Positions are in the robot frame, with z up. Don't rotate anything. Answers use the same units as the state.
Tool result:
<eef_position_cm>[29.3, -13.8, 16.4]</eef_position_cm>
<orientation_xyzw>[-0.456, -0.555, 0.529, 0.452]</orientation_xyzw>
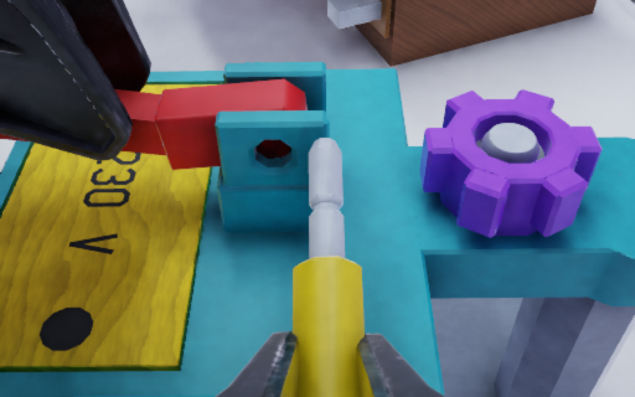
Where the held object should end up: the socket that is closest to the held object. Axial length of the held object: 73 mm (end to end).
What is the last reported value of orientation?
[-0.456, -0.555, 0.529, 0.452]
